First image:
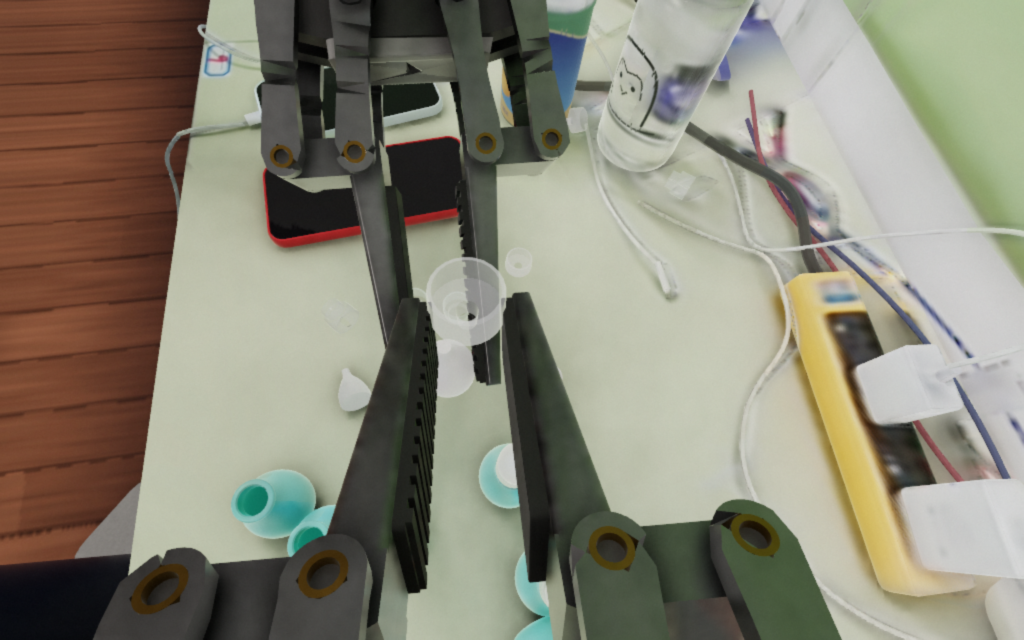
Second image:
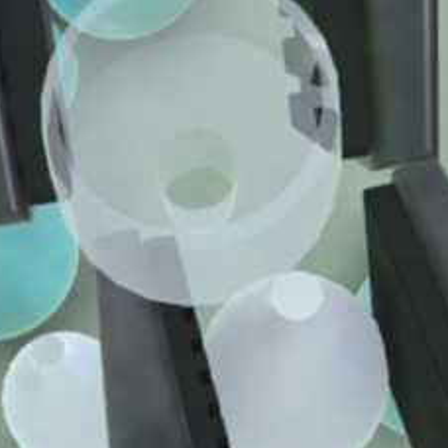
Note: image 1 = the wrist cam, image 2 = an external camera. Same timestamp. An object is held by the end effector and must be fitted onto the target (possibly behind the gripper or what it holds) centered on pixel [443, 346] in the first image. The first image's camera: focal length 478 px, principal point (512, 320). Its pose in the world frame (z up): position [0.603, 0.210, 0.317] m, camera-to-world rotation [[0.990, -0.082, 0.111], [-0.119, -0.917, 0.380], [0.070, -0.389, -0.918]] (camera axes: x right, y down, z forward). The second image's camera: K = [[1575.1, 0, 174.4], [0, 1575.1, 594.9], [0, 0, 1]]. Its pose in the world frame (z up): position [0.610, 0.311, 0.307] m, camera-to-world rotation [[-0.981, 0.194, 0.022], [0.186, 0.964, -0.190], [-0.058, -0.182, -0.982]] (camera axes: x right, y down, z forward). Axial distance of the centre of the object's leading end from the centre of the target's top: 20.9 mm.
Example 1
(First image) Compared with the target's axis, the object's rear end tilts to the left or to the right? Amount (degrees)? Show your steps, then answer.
Bottom at (467, 321)
10 mm back along its center line: (466, 303)
If it were straight, that would be at (466, 305)
The difference has a component of 0.5 px to the right
At about 3.98 px/mm, that's 0.5 / 3.98 = 0.1 mm
Its rear end leans asin(0.1 / 10) = 1° that way, so its bottom points to the left
=> Right, 1°
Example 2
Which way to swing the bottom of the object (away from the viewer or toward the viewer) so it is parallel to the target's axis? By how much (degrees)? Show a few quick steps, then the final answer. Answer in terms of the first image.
If it were straight, the object would be seen about 23° from end-on
It's seen about 26° from end-on
Its rear end leans 26 - 23 = 3° away from the viewer, so its bottom points toward the viewer
=> Away, 3°
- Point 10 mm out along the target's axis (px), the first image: (441, 335)
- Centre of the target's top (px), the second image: (296, 295)
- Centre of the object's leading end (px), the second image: (200, 200)
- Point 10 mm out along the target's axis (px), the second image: (298, 249)
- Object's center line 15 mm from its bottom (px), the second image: (190, 115)
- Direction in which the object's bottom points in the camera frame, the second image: [0.06, 0.12, 0.99]
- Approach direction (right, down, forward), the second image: [0.06, 0.18, 0.98]
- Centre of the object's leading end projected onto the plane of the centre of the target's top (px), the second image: (210, 303)
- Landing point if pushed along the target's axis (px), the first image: (468, 347)
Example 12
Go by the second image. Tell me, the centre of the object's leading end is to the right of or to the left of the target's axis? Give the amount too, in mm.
Left, 7.5 mm
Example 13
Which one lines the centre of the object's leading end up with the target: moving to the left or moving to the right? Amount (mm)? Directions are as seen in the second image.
Right, 7.5 mm
